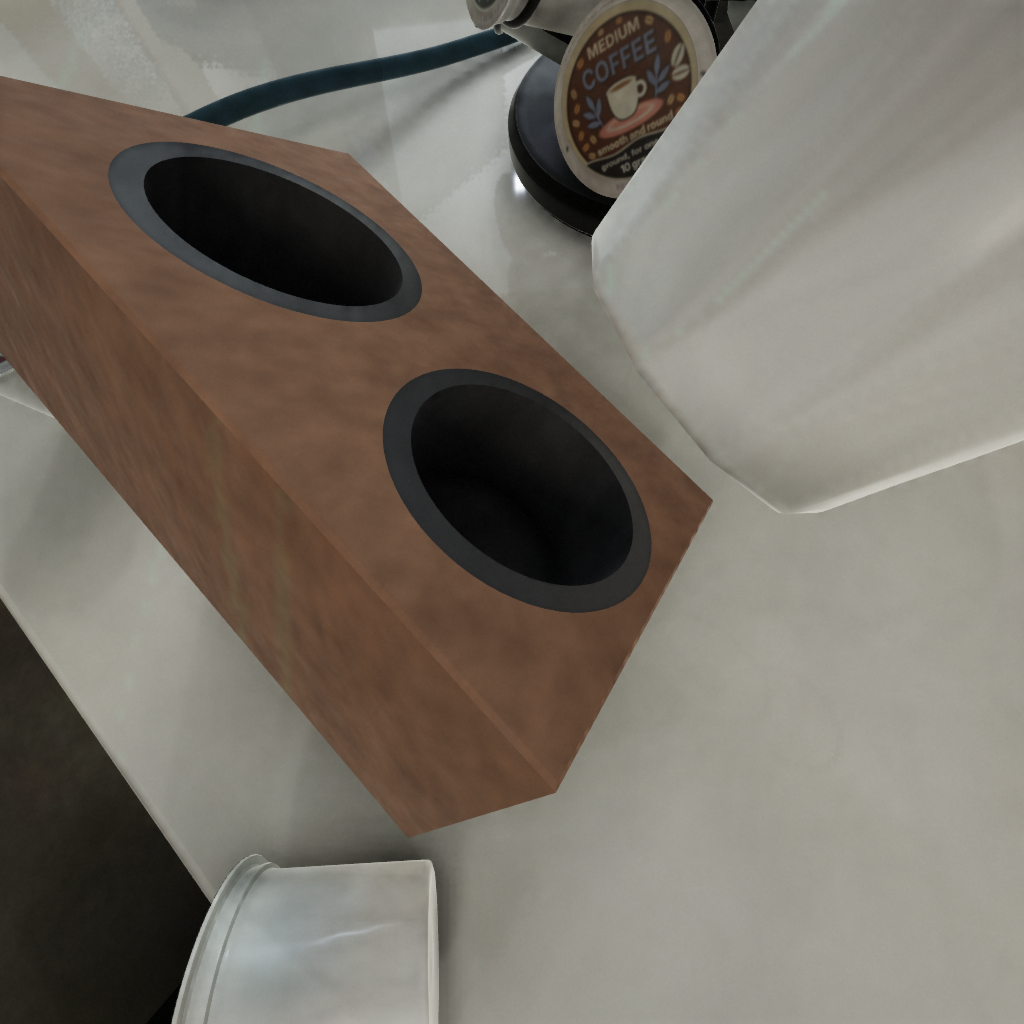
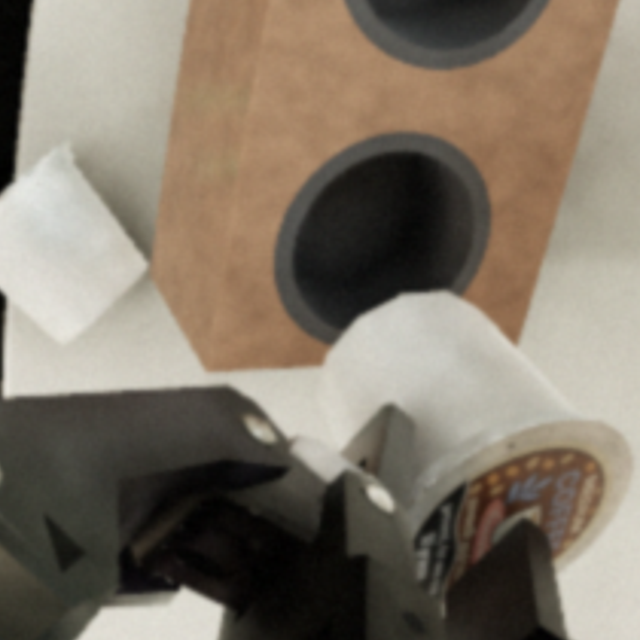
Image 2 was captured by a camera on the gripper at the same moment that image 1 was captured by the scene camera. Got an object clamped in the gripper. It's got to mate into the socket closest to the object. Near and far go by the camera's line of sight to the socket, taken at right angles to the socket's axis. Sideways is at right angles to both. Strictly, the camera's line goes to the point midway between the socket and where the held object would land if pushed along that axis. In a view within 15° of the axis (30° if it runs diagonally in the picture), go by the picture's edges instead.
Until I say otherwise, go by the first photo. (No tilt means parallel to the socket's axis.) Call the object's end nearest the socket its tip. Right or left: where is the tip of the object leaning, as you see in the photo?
left

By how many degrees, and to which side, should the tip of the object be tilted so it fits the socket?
9° to the right

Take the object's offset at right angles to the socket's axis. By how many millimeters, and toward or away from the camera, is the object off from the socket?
12.3 mm toward the camera.

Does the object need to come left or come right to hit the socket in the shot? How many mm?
Left, 8.8 mm

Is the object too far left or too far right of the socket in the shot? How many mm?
Right, 8.8 mm
